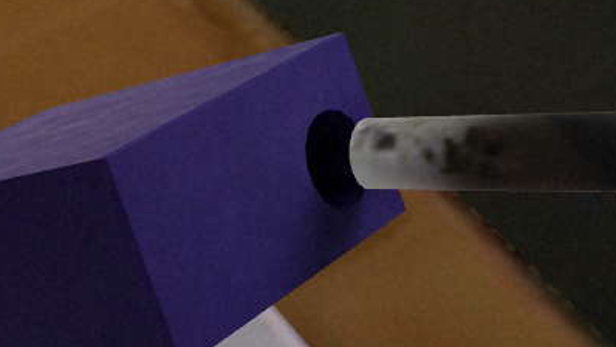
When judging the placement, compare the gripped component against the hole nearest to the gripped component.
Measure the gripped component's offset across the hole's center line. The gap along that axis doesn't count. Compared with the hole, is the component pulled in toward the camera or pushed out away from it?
Pushed out
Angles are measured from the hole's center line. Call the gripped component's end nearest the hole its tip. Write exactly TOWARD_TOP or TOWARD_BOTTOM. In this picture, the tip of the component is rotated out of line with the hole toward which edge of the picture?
TOWARD_TOP
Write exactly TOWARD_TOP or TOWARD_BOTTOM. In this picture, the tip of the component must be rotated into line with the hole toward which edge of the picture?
TOWARD_BOTTOM
